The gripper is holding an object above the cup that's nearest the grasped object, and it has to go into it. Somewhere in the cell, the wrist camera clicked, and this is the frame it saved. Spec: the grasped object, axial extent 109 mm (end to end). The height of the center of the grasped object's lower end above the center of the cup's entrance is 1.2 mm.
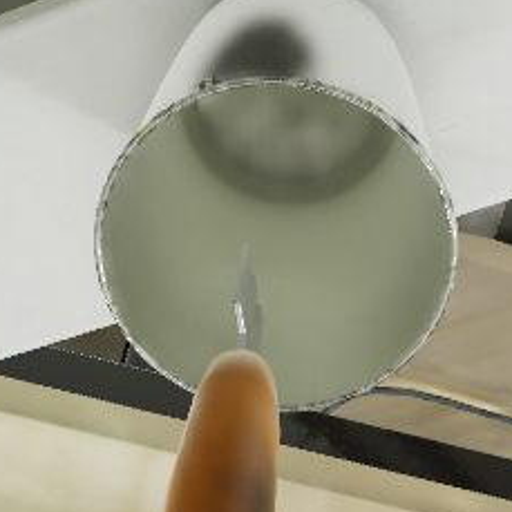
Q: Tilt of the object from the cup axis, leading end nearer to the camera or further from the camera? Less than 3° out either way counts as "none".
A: none
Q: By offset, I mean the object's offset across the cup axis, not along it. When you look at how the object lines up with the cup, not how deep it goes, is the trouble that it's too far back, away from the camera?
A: Yes
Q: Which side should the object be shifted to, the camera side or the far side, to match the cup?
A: The camera side, 5 mm.
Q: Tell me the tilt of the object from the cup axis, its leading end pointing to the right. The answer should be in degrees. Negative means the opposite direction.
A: 1
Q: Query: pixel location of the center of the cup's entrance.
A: (274, 257)
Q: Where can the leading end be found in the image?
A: (253, 281)
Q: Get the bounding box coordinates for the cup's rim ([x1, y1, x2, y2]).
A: [101, 87, 449, 406]
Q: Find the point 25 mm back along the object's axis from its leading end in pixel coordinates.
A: (243, 345)
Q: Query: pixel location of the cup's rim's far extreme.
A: (257, 406)
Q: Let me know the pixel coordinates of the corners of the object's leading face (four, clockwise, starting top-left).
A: (242, 243), (249, 242), (264, 318), (257, 319)
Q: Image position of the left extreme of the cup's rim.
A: (101, 238)
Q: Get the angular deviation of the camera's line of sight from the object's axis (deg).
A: 25°
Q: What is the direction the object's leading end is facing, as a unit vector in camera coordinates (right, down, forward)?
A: [0.07, -0.51, 0.85]
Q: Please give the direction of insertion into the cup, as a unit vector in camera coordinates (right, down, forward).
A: [0.05, -0.52, 0.85]
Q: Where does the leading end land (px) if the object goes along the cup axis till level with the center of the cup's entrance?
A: (254, 278)
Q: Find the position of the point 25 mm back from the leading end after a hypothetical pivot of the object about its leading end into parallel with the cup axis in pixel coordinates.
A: (245, 346)
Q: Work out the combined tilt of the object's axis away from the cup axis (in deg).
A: 1°
